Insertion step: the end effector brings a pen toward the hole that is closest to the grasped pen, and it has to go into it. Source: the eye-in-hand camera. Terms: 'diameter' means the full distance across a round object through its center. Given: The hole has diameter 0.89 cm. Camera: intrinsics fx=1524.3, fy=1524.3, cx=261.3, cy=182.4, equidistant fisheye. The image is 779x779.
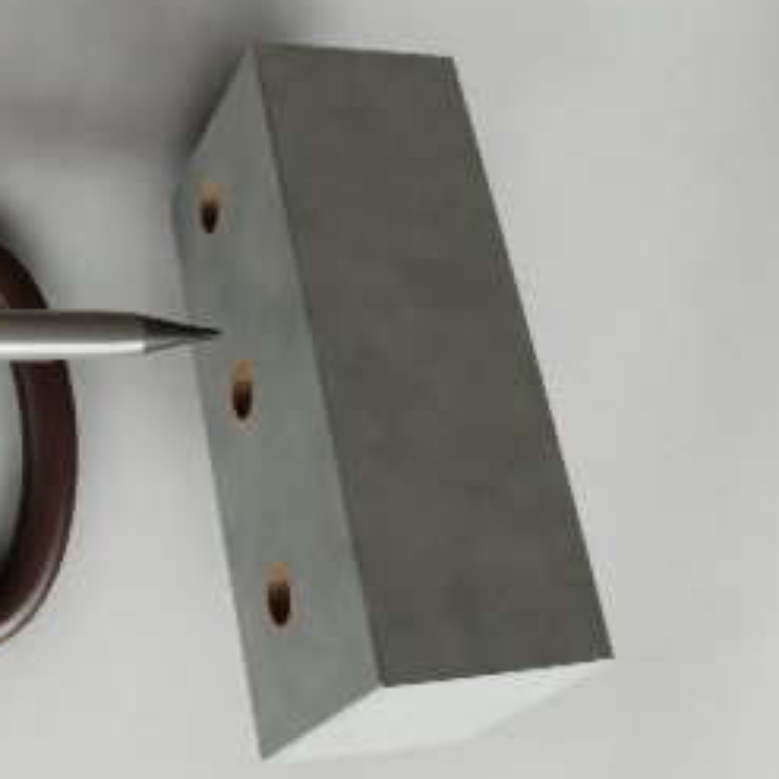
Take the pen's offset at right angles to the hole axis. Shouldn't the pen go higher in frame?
No

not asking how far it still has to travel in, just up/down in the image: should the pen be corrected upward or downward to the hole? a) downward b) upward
a

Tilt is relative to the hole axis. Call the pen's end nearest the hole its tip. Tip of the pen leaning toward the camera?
No

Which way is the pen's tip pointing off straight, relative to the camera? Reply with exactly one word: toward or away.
away

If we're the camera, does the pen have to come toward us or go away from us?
toward us

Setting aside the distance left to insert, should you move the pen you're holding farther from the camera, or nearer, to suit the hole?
Nearer
